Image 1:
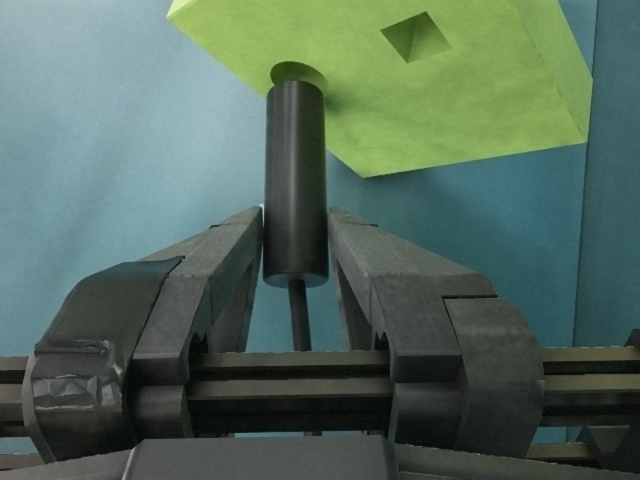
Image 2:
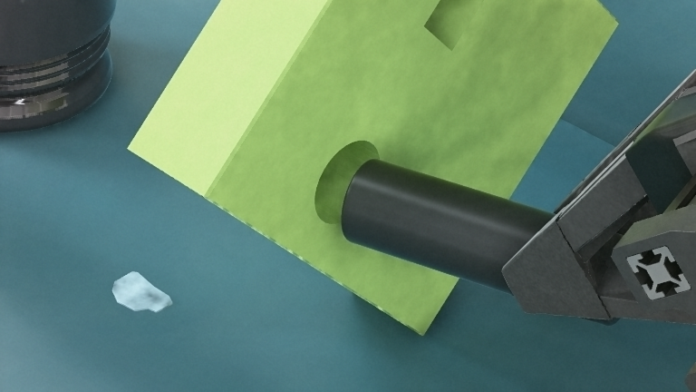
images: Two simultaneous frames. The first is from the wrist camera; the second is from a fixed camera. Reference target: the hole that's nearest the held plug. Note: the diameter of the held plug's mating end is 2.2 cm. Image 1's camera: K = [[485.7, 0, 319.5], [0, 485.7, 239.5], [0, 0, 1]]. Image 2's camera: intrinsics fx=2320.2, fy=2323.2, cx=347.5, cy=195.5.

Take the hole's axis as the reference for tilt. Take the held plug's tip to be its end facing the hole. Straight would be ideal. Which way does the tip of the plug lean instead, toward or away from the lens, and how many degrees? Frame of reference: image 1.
Away from the lens, 5°
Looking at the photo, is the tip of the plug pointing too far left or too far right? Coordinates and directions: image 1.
It's pointing too far left.
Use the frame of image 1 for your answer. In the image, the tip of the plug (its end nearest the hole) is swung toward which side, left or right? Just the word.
left
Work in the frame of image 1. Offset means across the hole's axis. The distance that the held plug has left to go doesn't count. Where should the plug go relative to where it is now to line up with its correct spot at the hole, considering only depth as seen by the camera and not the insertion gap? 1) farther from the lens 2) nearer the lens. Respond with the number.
2
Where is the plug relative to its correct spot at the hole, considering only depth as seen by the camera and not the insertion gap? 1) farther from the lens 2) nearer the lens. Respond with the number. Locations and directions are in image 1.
1
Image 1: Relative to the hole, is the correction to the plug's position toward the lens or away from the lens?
Toward the lens
